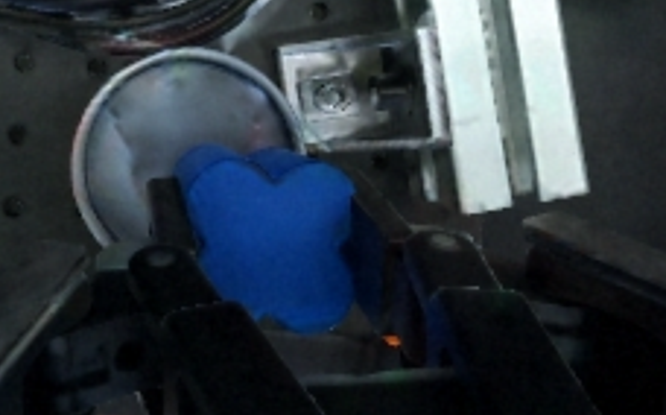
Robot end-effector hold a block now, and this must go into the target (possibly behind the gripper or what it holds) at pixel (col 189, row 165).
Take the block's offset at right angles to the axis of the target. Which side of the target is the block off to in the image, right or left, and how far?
Right, 12.6 mm

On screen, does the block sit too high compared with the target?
No

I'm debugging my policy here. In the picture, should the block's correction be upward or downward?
Upward
